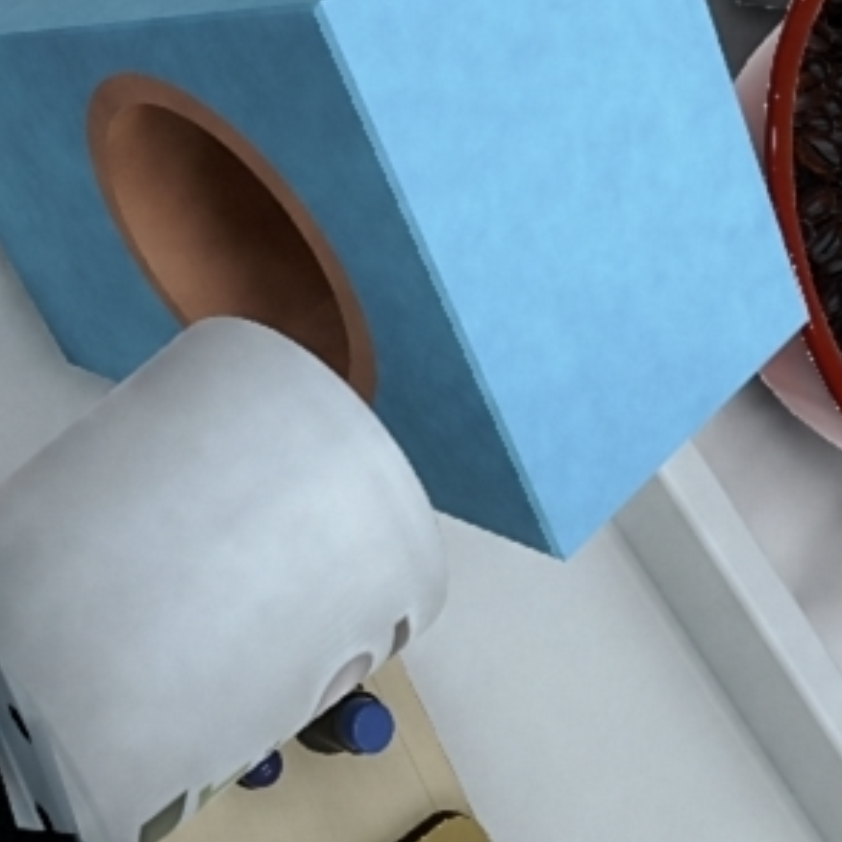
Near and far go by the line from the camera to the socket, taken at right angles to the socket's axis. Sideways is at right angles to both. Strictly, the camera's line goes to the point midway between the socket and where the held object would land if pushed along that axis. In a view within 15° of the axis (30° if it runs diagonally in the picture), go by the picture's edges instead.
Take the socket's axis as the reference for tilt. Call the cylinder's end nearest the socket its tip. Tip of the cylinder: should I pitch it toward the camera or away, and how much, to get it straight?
Toward, 7°
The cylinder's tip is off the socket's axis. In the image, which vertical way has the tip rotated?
Down
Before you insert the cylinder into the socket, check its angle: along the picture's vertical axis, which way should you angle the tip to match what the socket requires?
Up
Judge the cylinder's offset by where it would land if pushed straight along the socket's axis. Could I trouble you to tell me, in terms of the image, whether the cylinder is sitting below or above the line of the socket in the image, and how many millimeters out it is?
Below, 28.2 mm
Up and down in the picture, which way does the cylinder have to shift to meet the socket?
Up
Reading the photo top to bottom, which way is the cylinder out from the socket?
Toward the bottom
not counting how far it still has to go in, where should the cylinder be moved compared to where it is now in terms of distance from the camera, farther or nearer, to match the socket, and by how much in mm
farther, 10.5 mm
